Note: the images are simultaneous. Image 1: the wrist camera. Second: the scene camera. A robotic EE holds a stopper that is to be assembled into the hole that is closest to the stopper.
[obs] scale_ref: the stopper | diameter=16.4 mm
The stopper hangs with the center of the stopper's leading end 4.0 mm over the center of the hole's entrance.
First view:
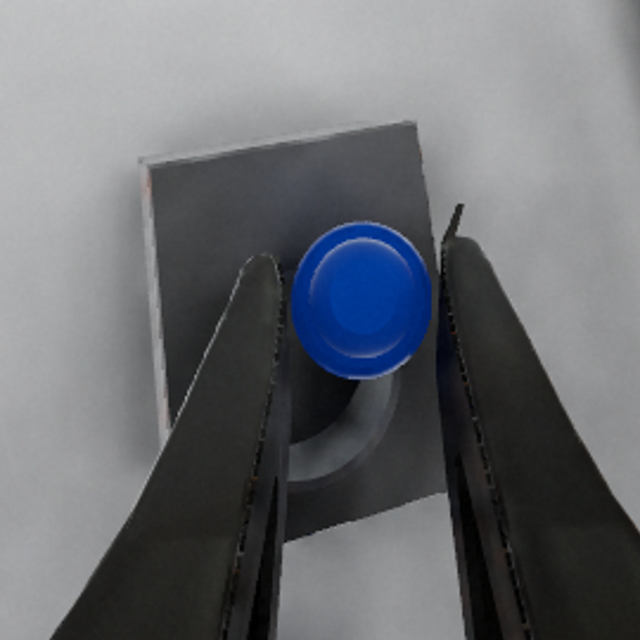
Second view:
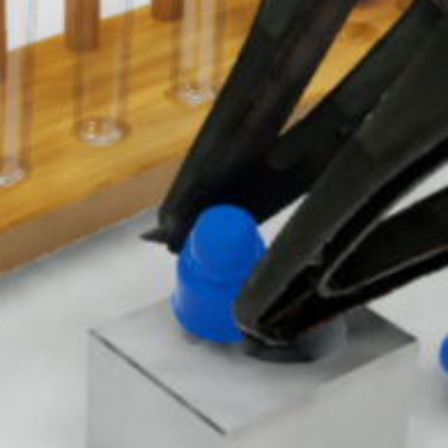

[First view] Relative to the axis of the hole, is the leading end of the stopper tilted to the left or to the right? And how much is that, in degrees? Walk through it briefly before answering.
Leading end at [361, 299]
20 mm back along its center line: [363, 295]
If it were straight, that would be at [415, 335]
The difference has a component of 48.9 px to the left
At about 9.81 px/mm, that's 48.9 / 9.81 = 5.0 mm
Its tail end leans asin(5.0 / 20) = 14° that way, so its leading end points to the right
Answer: 14° right
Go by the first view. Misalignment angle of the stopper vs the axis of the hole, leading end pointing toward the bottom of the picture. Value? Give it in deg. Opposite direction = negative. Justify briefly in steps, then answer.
Leading end at [361, 299]
20 mm back along its center line: [363, 295]
If it were straight, that would be at [415, 335]
The difference has a component of 40.7 px toward the top of the picture
At about 11.33 px/mm, that's 40.7 / 11.33 = 3.6 mm
Its tail end leans asin(3.6 / 20) = 10° that way, so its leading end points toward the bottom of the picture
Answer: 10
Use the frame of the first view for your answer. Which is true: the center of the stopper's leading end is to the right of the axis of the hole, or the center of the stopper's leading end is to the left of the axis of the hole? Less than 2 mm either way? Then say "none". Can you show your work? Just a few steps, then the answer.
Leading end at [361, 299], hole at [306, 375]
Gap along the axis ≈ 4.0 mm
Pushed straight in, it lands at [352, 293]
Its miss has a component of 44.6 px to the right
Scale that way ≈ 8.14 px/mm
Offset = 44.6 / 8.14 = 5.5 mm
Answer: right
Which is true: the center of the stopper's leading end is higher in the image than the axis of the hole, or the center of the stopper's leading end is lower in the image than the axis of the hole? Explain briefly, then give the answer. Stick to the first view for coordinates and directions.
Leading end at [361, 299], hole at [306, 375]
Gap along the axis ≈ 4.0 mm
Pushed straight in, it lands at [352, 293]
Its miss has a component of 79.7 px toward the top of the picture
Scale that way ≈ 9.27 px/mm
Offset = 79.7 / 9.27 = 8.6 mm
Answer: higher
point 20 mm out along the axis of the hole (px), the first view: [349, 429]
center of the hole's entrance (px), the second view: [282, 326]
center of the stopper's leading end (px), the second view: [222, 303]
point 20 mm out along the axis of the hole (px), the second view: [292, 222]
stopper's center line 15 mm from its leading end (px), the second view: [225, 243]
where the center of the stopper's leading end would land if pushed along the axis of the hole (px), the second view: [221, 323]
